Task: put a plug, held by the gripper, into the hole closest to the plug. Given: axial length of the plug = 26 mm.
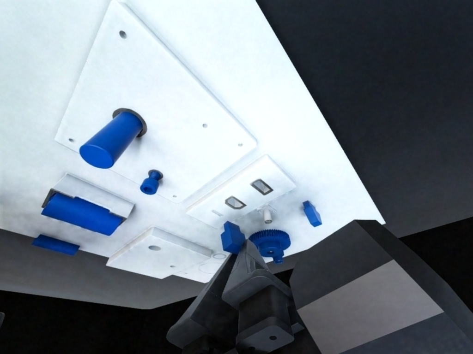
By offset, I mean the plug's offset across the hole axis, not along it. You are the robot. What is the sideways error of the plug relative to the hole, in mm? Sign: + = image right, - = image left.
-4.1 mm
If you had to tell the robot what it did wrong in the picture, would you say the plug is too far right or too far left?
I'd say it's too far left.
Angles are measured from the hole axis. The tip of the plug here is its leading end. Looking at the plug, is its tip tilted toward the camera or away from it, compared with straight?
away
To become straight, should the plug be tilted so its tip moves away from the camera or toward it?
It should be tilted so its tip moves toward the camera.
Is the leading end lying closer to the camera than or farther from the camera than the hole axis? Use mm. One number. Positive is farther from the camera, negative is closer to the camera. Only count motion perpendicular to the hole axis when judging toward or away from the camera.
7.5
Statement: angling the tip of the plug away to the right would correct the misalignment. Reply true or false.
true
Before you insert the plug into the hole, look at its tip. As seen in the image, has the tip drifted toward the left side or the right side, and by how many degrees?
The left side, 11 degrees
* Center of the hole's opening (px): (234, 203)
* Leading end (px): (230, 225)
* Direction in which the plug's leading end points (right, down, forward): [-0.21, -0.58, 0.78]
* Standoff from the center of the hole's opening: 22.4 mm
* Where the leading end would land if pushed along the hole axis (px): (230, 207)
